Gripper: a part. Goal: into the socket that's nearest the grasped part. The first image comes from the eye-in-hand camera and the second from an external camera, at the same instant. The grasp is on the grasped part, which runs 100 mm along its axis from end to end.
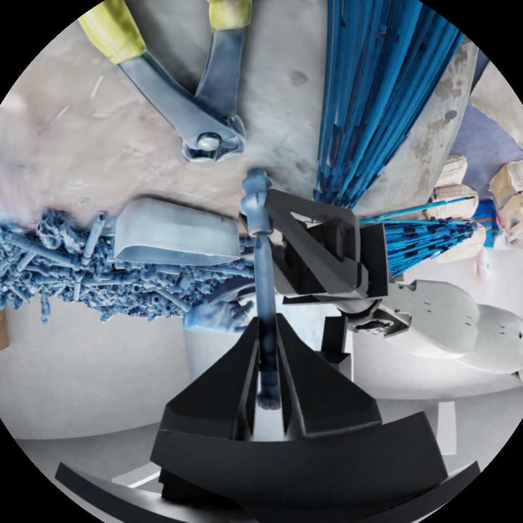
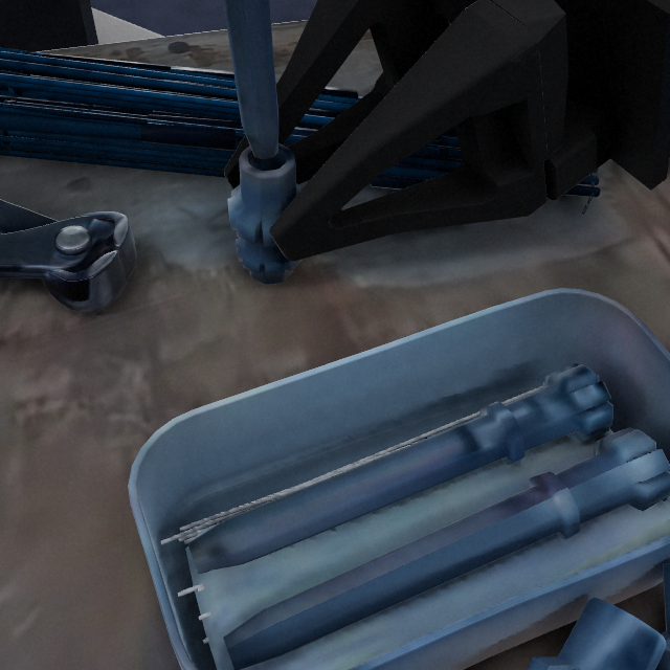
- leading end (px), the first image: [261, 236]
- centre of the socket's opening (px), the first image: [261, 233]
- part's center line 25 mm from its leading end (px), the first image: [264, 279]
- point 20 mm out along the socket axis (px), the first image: [264, 266]
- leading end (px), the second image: [265, 151]
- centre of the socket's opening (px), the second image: [267, 158]
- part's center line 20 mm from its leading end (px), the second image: [257, 84]
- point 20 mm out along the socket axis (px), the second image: [265, 92]
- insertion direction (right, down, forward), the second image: [-0.05, 0.63, 0.78]
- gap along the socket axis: 2 mm
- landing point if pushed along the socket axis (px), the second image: [265, 157]
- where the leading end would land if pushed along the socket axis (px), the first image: [261, 233]

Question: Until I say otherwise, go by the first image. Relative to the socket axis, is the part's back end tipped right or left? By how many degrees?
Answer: 1° left

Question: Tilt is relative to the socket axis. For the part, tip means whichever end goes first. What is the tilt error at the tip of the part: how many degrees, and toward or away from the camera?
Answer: 4° away from the camera

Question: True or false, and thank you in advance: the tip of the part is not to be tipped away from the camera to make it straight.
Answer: True

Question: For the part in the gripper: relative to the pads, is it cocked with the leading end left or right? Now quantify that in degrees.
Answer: 3° left

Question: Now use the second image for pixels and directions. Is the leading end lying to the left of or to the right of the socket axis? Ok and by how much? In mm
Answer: 0 mm
